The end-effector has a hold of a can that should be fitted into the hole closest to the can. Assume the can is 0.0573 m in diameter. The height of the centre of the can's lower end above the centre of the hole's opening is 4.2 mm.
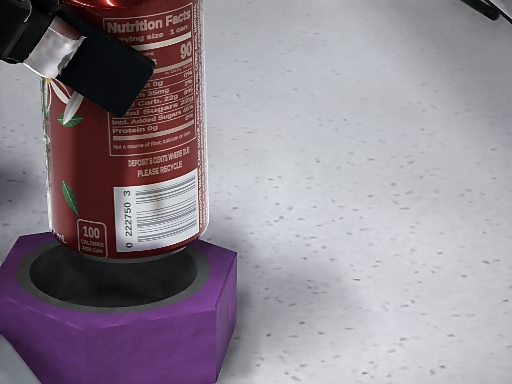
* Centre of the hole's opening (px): [113, 270]
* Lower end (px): [129, 236]
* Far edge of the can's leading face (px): [129, 208]
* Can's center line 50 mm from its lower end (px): [123, 106]
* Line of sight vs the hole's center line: 64.8°
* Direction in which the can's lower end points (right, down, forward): [0.02, 0.91, 0.41]
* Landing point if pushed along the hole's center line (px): [130, 246]

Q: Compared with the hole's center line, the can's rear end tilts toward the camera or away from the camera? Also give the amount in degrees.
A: Toward, 1.0°

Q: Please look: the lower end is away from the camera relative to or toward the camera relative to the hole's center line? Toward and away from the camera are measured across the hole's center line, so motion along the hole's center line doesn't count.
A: Away

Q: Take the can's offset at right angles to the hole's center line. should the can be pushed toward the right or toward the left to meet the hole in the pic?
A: toward the left

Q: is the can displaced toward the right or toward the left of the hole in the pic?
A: toward the right

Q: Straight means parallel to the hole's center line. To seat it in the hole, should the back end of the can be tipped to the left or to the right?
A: right
